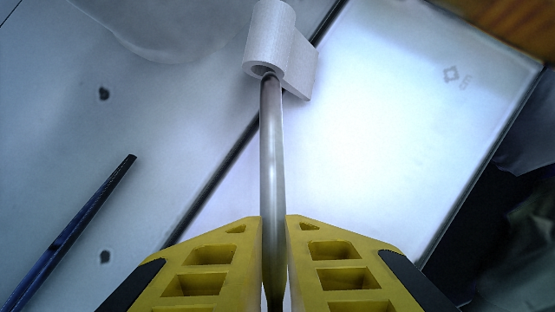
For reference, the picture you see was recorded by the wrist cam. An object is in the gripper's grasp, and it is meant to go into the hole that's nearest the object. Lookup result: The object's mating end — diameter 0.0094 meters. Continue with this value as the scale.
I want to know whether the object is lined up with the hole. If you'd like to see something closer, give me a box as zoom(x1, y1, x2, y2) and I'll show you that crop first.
zoom(220, 40, 320, 140)
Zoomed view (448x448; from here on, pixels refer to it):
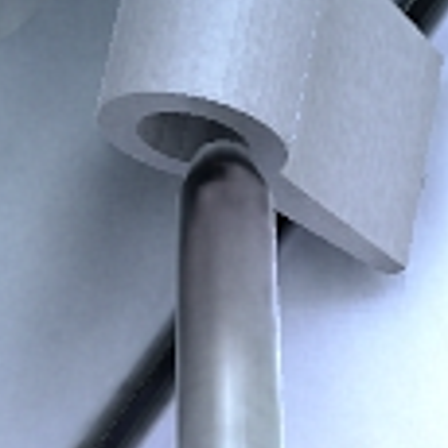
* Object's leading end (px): (223,161)
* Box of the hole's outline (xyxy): [136, 111, 249, 166]
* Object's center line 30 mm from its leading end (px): (229,420)
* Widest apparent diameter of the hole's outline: 117 px
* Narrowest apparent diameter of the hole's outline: 48 px
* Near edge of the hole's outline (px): (197,114)
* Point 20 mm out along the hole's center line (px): (154,329)
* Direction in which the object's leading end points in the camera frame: [-0.03, -0.91, 0.42]
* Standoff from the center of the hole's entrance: 0.15 cm
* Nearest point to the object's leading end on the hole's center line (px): (190,154)
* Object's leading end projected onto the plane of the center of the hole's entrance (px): (226,146)

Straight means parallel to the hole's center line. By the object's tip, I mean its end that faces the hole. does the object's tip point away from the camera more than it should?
yes

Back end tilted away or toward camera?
toward
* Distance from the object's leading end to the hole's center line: 0.34 cm
